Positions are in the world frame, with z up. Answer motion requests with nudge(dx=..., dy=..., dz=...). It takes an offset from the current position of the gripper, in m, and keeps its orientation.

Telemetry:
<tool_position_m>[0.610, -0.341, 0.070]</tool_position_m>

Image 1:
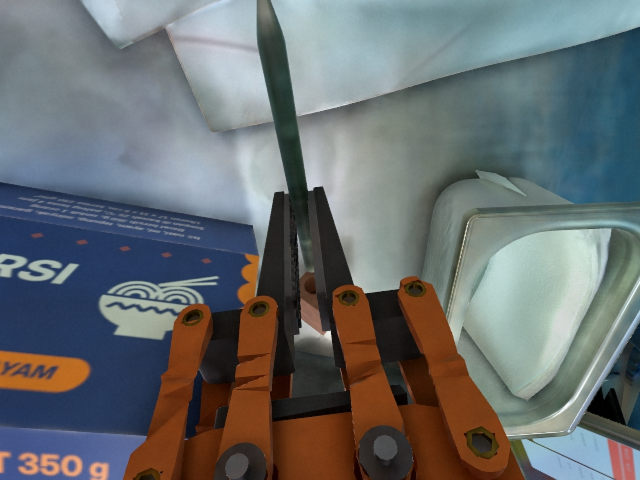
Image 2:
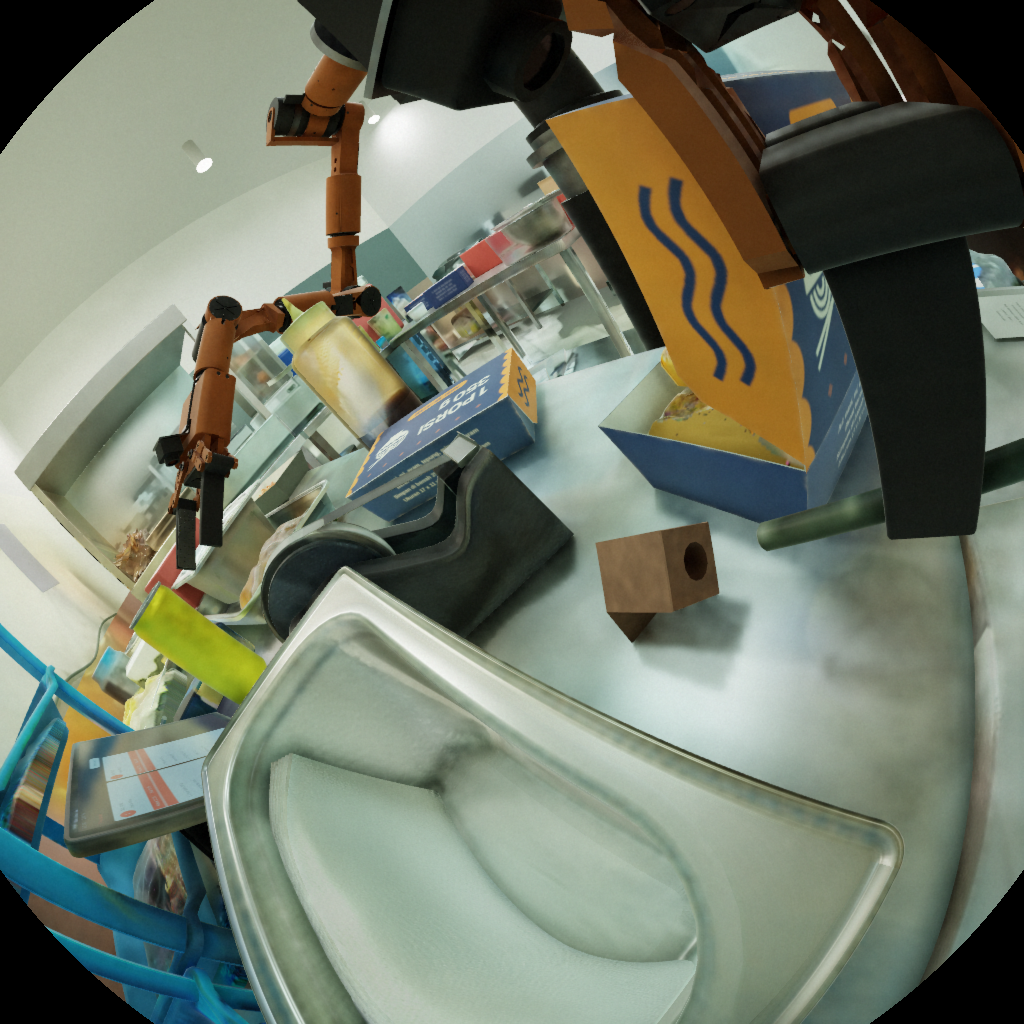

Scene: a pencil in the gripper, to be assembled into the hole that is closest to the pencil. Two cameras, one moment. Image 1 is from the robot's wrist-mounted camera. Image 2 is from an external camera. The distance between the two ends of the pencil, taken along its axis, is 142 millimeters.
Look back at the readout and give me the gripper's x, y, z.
[0.610, -0.341, 0.070]
